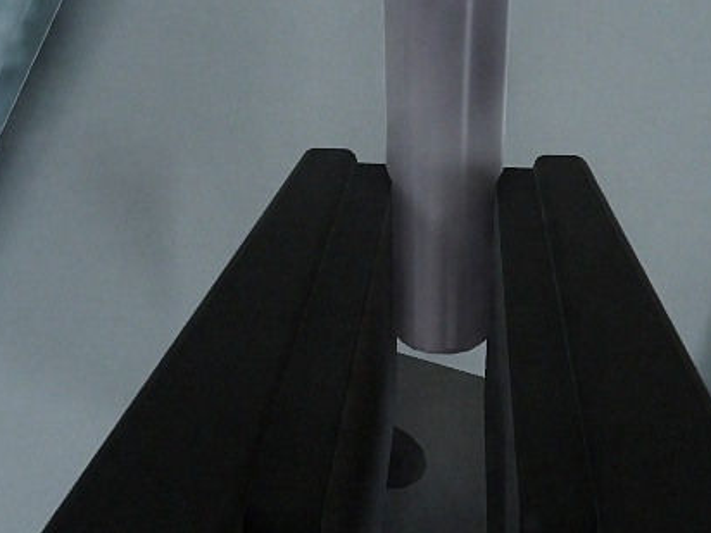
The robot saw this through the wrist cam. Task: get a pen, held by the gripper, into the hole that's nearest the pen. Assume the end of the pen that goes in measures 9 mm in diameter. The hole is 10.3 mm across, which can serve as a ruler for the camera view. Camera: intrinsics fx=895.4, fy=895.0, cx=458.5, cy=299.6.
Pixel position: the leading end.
(442, 334)
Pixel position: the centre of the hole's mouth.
(372, 450)
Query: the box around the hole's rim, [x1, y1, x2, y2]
[316, 416, 427, 489]
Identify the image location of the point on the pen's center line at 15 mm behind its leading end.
(444, 159)
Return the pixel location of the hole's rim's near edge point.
(359, 484)
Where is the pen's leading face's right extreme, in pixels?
(494, 338)
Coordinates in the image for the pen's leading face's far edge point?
(449, 311)
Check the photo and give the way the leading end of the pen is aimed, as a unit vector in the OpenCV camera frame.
[-0.02, 0.91, 0.42]
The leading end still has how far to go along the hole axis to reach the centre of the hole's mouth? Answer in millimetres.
13.2 mm
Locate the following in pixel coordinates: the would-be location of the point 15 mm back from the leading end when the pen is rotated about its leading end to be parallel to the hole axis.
(501, 169)
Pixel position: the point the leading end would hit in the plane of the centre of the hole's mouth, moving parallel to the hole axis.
(398, 458)
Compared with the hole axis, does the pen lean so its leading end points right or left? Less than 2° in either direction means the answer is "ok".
Right
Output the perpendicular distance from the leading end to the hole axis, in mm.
2.4
